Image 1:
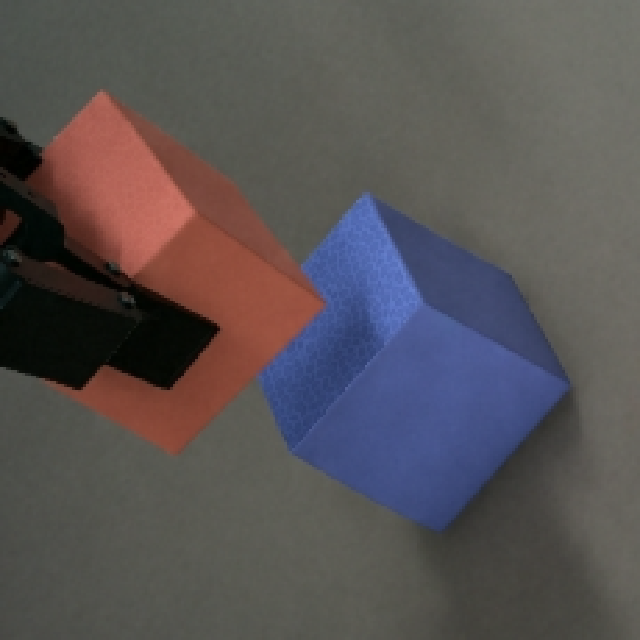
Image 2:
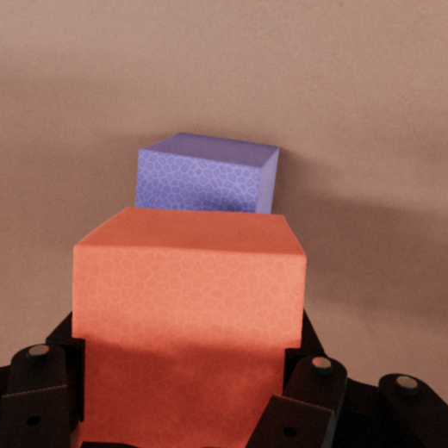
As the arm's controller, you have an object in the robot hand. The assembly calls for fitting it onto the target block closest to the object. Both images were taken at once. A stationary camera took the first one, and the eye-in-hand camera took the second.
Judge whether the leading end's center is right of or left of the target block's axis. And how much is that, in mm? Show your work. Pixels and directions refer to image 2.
Leading end at (201, 287), target block at (191, 219)
Gap along the axis ≈ 43.7 mm
Pushed straight on, it lands at (227, 247)
Its miss has a component of 35.5 px right
Scale that way ≈ 2.03 px/mm
Offset = 35.5 / 2.03 = 17.5 mm
Answer: 17.5 mm right

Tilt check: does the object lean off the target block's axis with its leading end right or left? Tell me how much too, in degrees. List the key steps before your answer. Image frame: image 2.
Leading end at (201, 287)
50 mm back along its center line: (187, 345)
If it were straight, that would be at (151, 363)
The difference has a component of 35.1 px right
At about 3.35 px/mm, that's 35.1 / 3.35 = 10.5 mm
Its tail end leans asin(10.5 / 50) = 12° that way, so its leading end points left
Answer: 12 degrees left

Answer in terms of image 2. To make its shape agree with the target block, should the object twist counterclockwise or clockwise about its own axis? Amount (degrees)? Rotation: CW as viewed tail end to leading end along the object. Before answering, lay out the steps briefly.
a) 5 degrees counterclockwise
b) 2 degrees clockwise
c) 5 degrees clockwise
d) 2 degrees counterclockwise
Across its leading end, its midline runs from (123, 283) to (279, 291)
Matched to the target block, that would run from (123, 277) to (278, 297)
So it's rolled about 5° counterclockwise
Answer: c

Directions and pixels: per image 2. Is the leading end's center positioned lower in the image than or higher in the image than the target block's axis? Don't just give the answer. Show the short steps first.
Leading end at (201, 287), target block at (191, 219)
Gap along the axis ≈ 43.7 mm
Pushed straight on, it lands at (227, 247)
Its miss has a component of 25.0 px down in the image
Scale that way ≈ 2.0 px/mm
Offset = 25.0 / 2.0 = 12.5 mm
Answer: lower

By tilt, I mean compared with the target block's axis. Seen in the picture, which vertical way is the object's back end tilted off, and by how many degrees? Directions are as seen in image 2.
Up, 7°
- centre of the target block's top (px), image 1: (327, 319)
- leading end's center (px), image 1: (204, 319)
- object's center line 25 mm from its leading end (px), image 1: (149, 282)
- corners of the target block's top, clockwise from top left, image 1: (365, 187), (422, 301), (288, 455), (237, 336)
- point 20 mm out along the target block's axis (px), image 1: (275, 290)
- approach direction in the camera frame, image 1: [0.68, 0.43, 0.60]
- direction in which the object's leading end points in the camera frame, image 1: [0.49, 0.43, 0.76]
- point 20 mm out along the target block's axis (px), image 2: (177, 233)
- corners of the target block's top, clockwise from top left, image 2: (137, 147), (261, 168), (245, 289), (129, 265)
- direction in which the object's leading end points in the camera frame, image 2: [0.01, -0.09, 1.00]
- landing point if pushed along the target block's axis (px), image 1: (321, 382)
